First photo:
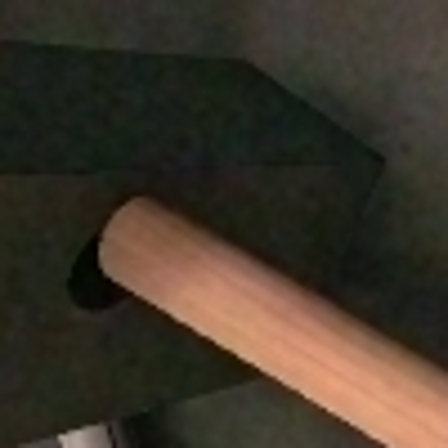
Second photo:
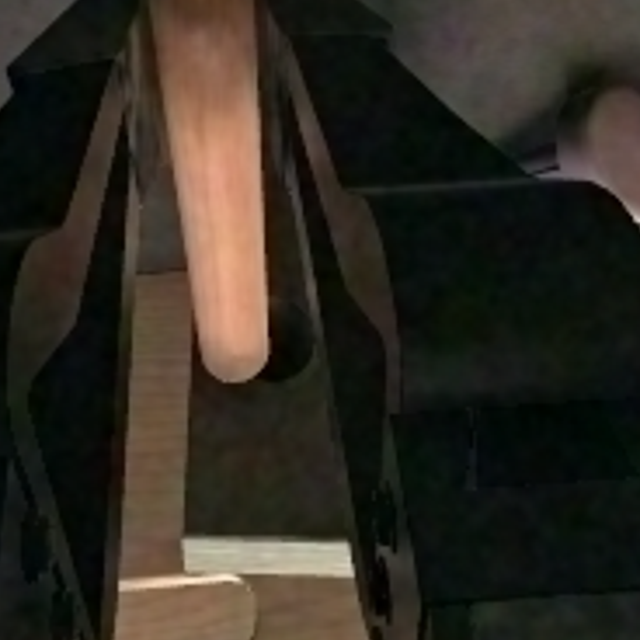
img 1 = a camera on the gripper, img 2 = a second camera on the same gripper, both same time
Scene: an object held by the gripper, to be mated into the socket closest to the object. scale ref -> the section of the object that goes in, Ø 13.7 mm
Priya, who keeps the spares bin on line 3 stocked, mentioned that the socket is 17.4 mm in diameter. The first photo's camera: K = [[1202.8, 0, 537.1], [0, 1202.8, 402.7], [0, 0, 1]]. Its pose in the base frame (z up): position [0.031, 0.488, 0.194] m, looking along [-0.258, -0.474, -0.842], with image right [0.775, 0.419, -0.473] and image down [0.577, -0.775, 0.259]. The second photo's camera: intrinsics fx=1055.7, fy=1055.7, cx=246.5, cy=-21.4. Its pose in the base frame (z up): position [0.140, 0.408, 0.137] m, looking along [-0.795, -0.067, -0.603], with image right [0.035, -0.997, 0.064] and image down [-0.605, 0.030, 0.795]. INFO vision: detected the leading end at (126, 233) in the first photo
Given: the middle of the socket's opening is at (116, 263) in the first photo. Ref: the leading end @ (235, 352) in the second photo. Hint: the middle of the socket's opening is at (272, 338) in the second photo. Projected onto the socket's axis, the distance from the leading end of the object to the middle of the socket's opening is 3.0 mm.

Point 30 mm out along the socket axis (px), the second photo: (281, 283)
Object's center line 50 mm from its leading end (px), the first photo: (411, 401)
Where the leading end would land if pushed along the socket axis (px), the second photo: (234, 357)
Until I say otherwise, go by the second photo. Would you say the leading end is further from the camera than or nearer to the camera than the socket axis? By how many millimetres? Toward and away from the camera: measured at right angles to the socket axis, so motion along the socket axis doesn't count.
Nearer, 5 mm
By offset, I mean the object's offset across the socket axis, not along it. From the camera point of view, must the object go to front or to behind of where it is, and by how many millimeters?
To behind, 5 mm
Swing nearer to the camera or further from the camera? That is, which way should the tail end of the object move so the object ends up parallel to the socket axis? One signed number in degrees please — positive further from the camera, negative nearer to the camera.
-6
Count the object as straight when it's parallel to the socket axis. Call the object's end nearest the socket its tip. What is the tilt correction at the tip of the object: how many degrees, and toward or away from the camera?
6° away from the camera
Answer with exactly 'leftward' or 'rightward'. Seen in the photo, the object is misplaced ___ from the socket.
leftward
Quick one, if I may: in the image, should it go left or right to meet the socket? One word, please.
right
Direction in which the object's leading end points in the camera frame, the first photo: [-0.85, -0.49, 0.18]
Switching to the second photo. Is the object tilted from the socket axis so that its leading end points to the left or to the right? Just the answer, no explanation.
Right
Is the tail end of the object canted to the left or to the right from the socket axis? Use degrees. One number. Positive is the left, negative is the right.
+5
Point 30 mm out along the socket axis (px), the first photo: (257, 376)
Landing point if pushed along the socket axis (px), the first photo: (112, 221)
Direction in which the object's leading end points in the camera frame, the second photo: [0.03, 0.69, 0.72]
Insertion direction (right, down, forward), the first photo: [-0.78, -0.58, 0.26]
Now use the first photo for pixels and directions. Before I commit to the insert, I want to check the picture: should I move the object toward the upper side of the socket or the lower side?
Move it toward the lower side in the picture.
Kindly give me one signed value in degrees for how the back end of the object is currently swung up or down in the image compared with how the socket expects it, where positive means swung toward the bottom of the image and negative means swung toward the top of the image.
-7°
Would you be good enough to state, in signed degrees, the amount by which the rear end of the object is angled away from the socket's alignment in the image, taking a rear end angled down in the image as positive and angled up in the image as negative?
-7°
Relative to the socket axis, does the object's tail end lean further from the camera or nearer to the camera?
Further
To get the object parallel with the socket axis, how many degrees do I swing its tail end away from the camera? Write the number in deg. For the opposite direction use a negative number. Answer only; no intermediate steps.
-3
